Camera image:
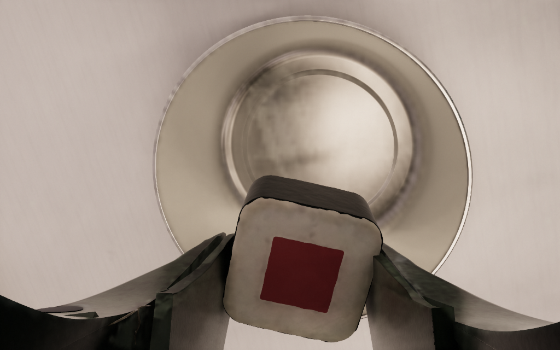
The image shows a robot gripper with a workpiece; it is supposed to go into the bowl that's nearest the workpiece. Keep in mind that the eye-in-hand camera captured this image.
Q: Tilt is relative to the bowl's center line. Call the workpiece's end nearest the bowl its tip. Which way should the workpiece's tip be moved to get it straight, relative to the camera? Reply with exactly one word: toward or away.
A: toward

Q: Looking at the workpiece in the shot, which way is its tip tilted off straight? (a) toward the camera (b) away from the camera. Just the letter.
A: b

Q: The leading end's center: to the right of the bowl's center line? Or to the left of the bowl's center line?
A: right

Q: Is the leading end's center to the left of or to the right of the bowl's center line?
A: right

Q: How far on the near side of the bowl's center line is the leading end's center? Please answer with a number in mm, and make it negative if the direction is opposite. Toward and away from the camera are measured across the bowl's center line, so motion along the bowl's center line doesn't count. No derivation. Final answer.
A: -15.5

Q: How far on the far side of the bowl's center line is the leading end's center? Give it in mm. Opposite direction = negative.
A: 15.5

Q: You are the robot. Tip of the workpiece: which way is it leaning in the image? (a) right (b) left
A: b

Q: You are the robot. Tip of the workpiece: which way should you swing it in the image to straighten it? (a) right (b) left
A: a

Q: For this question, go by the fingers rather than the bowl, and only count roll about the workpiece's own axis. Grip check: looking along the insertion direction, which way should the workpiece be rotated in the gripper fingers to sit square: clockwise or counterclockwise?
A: Counterclockwise

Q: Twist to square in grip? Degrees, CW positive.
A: -13°

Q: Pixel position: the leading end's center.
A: [300, 239]

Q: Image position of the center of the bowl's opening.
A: [301, 186]

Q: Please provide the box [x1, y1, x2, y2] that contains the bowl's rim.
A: [157, 21, 466, 321]

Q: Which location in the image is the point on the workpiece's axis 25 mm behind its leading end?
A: [300, 274]

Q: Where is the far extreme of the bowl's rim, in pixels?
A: [255, 309]

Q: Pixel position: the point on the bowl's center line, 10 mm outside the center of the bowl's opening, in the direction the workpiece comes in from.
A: [297, 195]

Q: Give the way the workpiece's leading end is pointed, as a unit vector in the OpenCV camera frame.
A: [0.05, -0.26, 0.96]

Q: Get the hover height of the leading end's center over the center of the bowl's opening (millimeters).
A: 8.4 mm

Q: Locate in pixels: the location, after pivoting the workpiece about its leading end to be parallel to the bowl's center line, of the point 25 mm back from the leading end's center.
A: [288, 274]

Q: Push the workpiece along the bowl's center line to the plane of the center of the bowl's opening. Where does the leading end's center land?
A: [303, 229]
